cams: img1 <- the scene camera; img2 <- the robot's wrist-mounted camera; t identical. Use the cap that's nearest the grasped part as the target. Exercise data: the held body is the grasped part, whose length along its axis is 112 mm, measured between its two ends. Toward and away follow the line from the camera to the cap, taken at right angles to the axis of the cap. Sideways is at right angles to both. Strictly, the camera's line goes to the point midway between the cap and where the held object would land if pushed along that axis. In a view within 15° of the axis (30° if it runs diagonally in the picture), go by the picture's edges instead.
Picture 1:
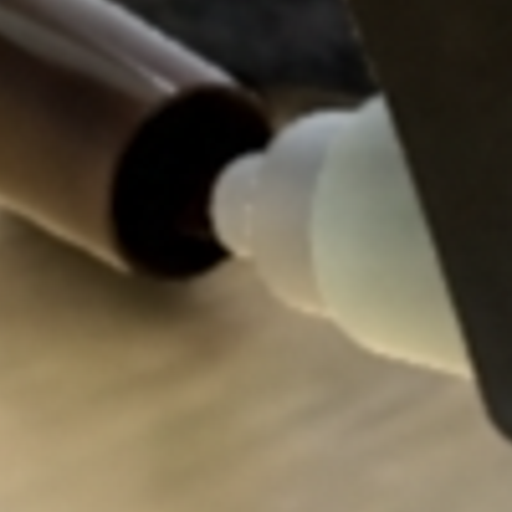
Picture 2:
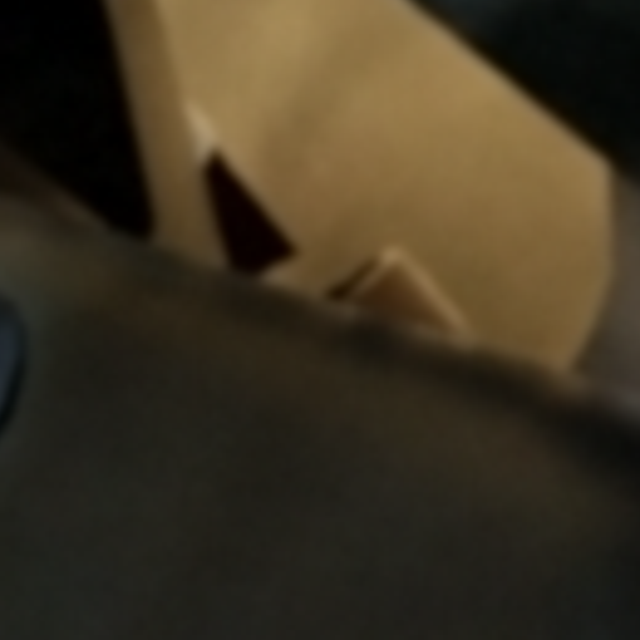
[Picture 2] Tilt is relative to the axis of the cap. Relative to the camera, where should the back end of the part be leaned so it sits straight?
Away from the camera
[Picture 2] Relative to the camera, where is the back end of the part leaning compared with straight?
Toward the camera
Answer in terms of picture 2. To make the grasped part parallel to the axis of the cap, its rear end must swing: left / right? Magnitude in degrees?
Right, 9 degrees
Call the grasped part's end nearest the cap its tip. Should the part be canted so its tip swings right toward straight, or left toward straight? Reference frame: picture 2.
Left
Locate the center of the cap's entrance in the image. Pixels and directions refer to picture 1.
[196, 185]
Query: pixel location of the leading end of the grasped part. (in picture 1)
[186, 206]
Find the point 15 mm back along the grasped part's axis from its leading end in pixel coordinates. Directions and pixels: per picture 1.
[336, 222]
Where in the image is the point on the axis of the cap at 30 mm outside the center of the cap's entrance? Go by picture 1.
[502, 360]
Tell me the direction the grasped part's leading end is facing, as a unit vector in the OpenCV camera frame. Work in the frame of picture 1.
[-0.60, 0.04, 0.80]
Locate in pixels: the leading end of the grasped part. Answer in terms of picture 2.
[274, 287]
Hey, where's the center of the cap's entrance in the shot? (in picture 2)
[261, 351]
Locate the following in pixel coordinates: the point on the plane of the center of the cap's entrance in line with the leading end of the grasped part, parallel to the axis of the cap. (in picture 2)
[300, 323]
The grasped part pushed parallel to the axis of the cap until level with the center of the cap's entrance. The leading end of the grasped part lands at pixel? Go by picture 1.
[171, 197]
